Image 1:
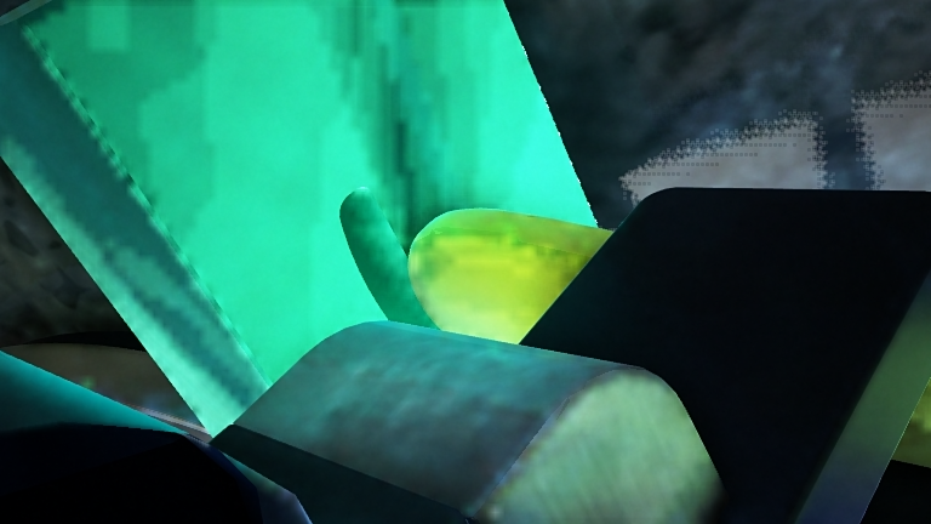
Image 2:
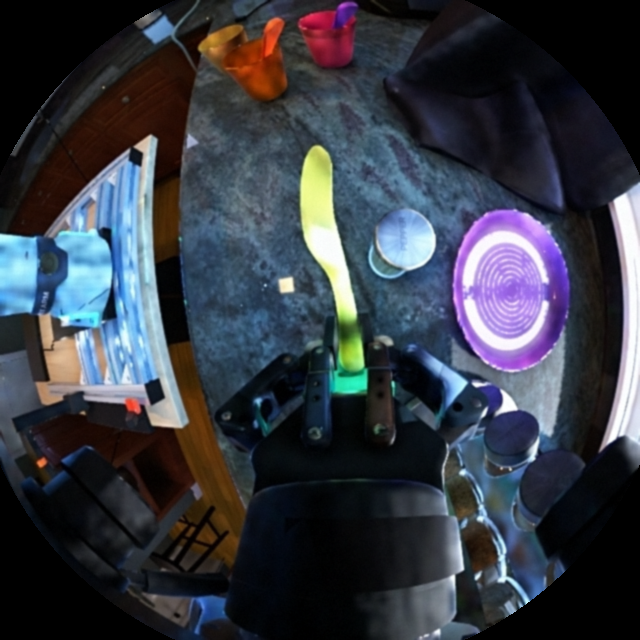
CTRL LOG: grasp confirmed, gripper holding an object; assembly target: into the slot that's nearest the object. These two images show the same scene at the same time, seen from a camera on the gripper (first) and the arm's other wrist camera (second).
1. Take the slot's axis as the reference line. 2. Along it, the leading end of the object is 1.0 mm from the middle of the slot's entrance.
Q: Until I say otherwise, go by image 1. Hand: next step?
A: Swing the object's tail end 2 degrees away from the camera, pivoting on its leading end. Move the object 4.8 mm towards the camera. Then slide it straight in.
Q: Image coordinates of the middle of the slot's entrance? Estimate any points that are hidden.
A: (393, 281)
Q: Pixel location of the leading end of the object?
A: (430, 290)
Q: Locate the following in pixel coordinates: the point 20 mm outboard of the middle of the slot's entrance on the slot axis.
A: (515, 303)
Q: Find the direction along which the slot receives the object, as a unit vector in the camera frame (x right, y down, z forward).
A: [-0.65, -0.09, 0.75]
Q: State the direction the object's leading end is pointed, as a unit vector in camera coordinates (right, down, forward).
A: [-0.62, -0.07, 0.78]
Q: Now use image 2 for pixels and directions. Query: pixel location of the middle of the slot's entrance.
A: (350, 374)
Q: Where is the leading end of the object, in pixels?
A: (354, 370)
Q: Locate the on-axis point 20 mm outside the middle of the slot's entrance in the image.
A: (348, 358)
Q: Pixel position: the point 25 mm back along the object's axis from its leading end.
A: (351, 350)
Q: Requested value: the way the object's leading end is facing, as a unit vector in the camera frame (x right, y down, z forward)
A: [0.22, 0.79, 0.57]
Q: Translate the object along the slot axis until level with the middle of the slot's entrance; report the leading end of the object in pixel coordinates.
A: (354, 371)
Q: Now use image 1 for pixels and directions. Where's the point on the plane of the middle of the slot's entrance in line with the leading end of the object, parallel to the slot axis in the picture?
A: (425, 289)
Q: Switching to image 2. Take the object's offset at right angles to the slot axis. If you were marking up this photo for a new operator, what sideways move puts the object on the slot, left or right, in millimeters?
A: Left, 3.8 mm
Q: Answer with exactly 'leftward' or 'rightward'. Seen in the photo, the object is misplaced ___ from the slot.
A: rightward
